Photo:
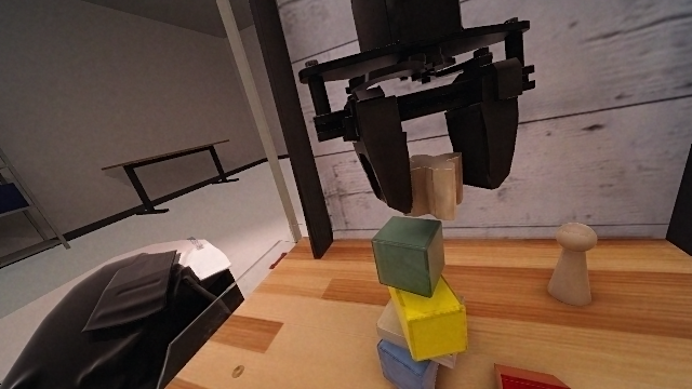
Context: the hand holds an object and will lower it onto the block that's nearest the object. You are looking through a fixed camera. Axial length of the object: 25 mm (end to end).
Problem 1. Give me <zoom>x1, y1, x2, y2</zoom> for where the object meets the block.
<zoom>350, 120, 540, 310</zoom>
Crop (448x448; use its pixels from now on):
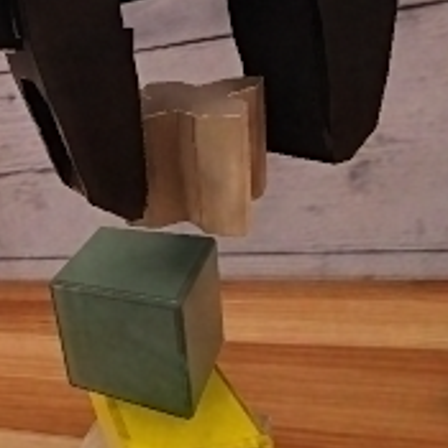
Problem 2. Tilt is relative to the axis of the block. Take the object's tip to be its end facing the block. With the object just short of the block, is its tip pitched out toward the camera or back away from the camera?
Back away from the camera
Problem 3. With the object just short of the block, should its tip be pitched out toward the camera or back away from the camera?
Out toward the camera
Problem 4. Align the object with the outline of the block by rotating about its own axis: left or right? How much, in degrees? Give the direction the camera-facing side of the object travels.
0 degrees
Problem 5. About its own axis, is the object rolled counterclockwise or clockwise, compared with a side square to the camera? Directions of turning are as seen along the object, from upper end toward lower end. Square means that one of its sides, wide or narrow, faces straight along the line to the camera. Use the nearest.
clockwise
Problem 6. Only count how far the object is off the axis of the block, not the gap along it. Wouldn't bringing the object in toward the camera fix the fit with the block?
Yes
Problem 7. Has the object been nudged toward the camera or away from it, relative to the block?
Away from it
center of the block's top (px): [132, 257]
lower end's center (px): [196, 204]
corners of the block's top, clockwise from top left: [98, 223], [217, 233], [179, 304], [45, 282]
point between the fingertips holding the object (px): [210, 177]
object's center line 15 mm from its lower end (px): [191, 141]
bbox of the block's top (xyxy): [45, 223, 217, 304]
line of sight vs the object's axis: 63 degrees
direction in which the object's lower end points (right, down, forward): [0.22, 0.91, 0.36]
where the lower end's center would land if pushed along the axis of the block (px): [200, 242]
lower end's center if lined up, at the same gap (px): [127, 220]
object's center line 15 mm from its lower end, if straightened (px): [190, 141]
